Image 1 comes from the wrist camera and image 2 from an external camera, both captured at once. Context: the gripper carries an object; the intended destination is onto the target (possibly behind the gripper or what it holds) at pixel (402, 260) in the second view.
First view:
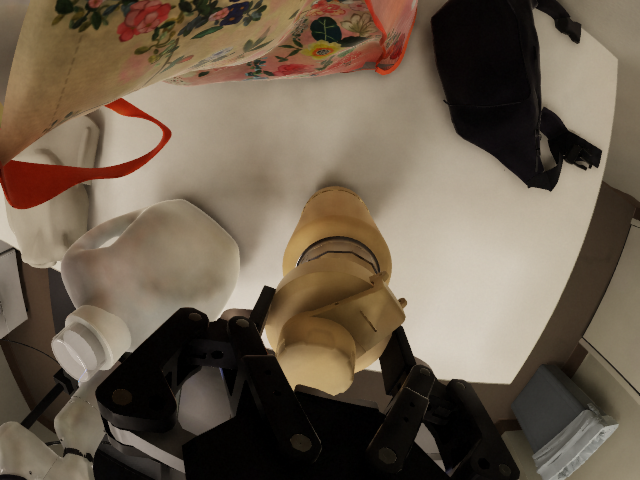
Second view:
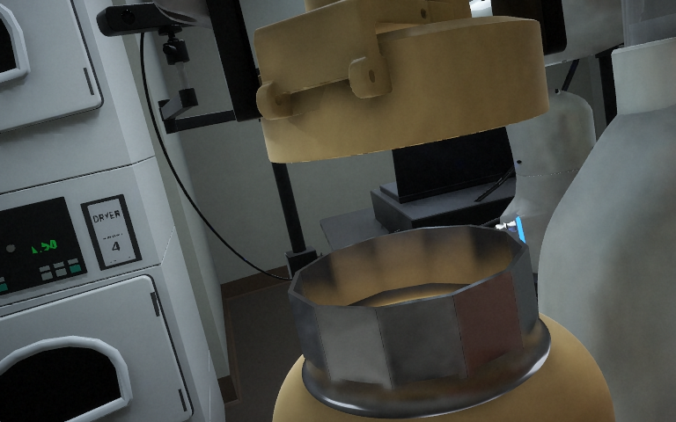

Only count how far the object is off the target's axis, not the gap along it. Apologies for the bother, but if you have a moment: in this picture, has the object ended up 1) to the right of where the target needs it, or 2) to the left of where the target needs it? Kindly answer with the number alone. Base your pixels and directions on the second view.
1
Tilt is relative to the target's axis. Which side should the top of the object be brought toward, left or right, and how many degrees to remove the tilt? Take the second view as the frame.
Left, 2°
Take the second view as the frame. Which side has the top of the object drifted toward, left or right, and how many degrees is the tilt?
Right, 2°
